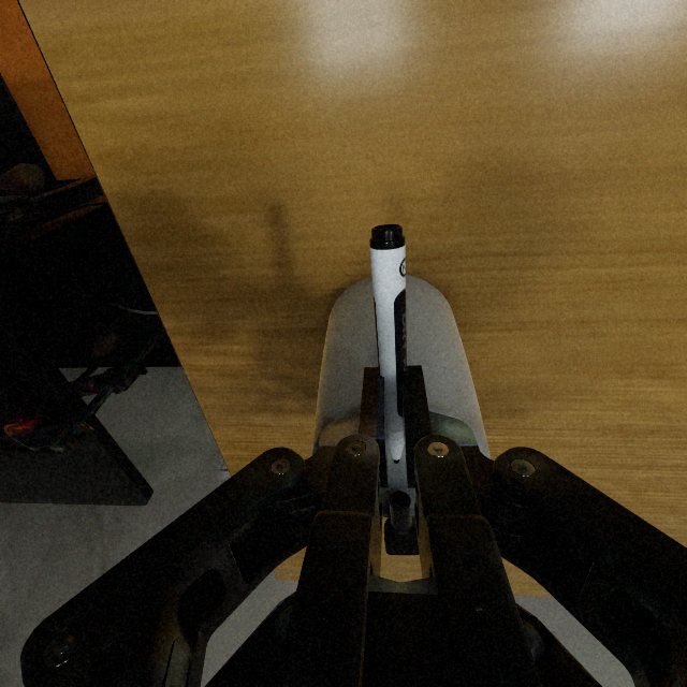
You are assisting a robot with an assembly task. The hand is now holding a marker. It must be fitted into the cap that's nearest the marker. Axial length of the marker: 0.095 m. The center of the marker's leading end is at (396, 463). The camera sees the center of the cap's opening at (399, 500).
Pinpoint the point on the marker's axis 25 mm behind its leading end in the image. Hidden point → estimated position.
(394, 416)

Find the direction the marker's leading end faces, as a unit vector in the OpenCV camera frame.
[0.10, 0.88, 0.47]

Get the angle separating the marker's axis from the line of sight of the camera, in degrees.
43

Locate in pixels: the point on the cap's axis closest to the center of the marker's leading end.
(397, 464)

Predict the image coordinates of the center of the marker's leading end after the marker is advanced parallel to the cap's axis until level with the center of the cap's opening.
(399, 500)

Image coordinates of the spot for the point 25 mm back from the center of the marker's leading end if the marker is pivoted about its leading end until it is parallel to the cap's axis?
(393, 423)

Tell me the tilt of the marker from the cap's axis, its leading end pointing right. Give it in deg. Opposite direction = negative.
-1

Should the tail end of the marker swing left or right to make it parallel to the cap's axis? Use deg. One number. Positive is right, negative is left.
-1

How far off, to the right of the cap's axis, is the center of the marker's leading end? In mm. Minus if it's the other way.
-0.4

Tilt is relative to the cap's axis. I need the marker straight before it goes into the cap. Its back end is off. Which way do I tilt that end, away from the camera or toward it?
Toward the camera.

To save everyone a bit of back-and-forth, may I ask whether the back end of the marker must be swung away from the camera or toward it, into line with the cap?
Toward

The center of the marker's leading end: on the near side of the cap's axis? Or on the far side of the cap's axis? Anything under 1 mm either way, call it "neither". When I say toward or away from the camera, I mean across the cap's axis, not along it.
neither

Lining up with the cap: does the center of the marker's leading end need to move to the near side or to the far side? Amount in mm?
0.1 mm to the near side
